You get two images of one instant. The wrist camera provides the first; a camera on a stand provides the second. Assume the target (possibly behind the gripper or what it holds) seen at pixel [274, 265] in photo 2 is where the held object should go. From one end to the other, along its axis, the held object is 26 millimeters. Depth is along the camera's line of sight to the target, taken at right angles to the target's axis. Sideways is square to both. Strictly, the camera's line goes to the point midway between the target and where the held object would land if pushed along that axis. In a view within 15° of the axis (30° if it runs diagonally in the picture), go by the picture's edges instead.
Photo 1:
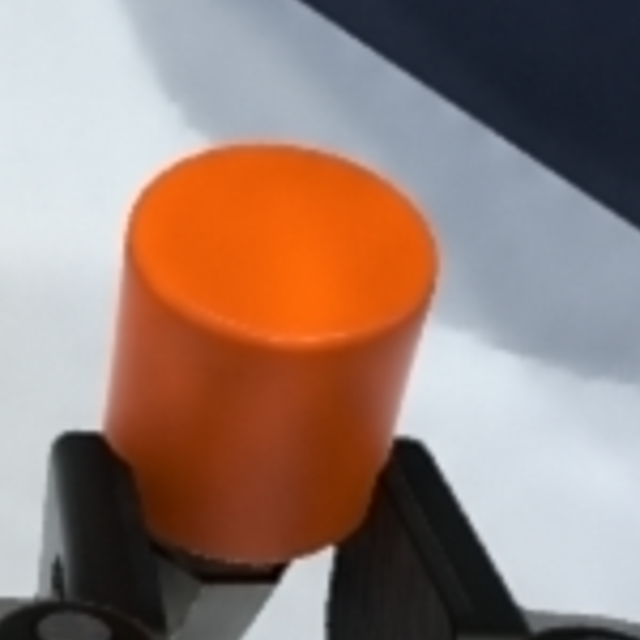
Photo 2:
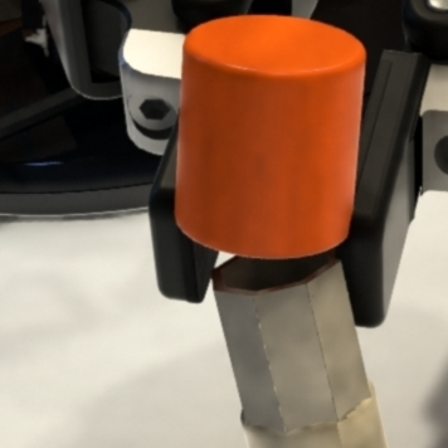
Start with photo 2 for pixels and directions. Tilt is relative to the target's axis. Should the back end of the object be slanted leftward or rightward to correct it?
It should be slanted leftward.
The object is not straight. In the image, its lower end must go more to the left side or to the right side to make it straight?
right
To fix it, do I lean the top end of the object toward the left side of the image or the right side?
Left side
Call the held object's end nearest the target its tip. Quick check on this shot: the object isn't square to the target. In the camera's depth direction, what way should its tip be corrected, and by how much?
Toward the camera, 3°
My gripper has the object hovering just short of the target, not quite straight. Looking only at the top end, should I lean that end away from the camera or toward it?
Away from the camera.
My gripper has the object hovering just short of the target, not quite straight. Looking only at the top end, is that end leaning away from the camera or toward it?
Toward the camera.
